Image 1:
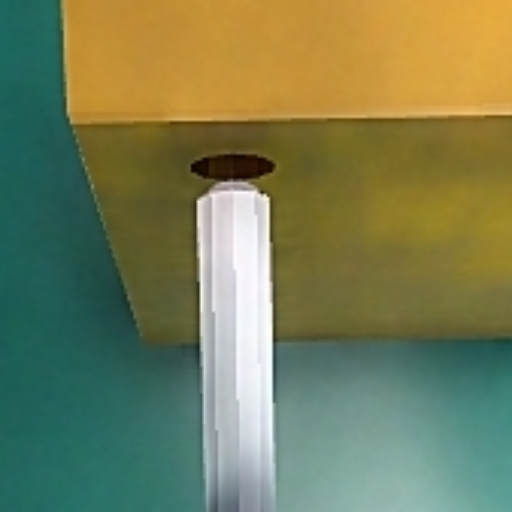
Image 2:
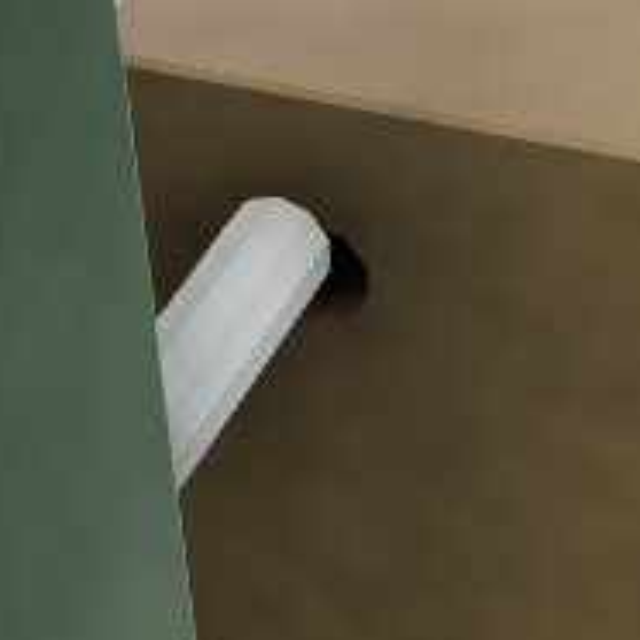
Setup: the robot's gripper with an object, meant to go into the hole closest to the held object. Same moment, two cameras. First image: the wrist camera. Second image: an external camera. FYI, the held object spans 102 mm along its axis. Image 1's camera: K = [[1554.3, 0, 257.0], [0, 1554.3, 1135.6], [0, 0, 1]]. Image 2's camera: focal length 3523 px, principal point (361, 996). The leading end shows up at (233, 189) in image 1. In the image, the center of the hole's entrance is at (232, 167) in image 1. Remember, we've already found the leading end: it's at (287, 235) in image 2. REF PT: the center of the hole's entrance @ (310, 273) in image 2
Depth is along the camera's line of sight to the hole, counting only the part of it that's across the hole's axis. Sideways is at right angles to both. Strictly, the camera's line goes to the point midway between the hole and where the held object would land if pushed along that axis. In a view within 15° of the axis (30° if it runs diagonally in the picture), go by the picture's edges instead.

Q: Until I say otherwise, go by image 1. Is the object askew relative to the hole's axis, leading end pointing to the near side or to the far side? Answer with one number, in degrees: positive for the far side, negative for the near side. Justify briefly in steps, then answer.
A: Leading end at (233, 189)
20 mm back along its center line: (239, 478)
If it were straight, that would be at (238, 482)
The difference has a component of 2.8 px to the near side
At about 1.5 px/mm, that's 2.8 / 1.5 = 1.9 mm
Its tail end leans asin(1.9 / 20) = 5° that way, so its leading end points to the far side
So: +5
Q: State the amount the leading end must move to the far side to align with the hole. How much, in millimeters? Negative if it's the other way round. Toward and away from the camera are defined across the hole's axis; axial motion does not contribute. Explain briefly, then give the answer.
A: Image 1: leading end at (233, 189), hole at (232, 167)
Image 2: leading end at (287, 235), hole at (310, 273)
Let g be the gap along the axis, d the offset away from image 1's camera, and s the offset to the right in image 1
s ≈ 0.0 mm
In image 1 it looks 1.4 mm out along the axis: 0.97 g + 0.26 d = 1.4
In image 2 it looks -2.0 mm across the axis (right is positive): 0.46 d + 0.89 s = -2.0
Solving: g = 2.6 mm, d = -4.3 mm
So: +4.3
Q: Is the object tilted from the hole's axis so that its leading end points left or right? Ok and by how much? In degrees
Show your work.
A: Leading end at (233, 189)
20 mm back along its center line: (239, 478)
If it were straight, that would be at (238, 482)
The difference has a component of 0.8 px right
At about 13.05 px/mm, that's 0.8 / 13.05 = 0.1 mm
Its tail end leans asin(0.1 / 20) = 0° that way
So: 0 degrees
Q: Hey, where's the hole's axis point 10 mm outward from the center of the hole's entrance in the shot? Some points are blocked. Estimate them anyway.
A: (235, 314)
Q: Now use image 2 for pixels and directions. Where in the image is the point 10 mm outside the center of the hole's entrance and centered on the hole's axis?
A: (237, 395)
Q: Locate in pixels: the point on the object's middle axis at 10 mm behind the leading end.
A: (210, 343)
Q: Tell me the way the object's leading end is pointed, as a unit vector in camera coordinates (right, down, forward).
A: [0.35, -0.66, 0.67]
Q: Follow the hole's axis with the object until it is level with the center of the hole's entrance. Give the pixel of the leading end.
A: (305, 204)
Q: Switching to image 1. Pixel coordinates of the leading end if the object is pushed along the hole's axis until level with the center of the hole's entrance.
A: (232, 149)
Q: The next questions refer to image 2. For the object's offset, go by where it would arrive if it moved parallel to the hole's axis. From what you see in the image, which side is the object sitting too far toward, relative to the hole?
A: The left
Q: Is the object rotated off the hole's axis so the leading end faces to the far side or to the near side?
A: Far side
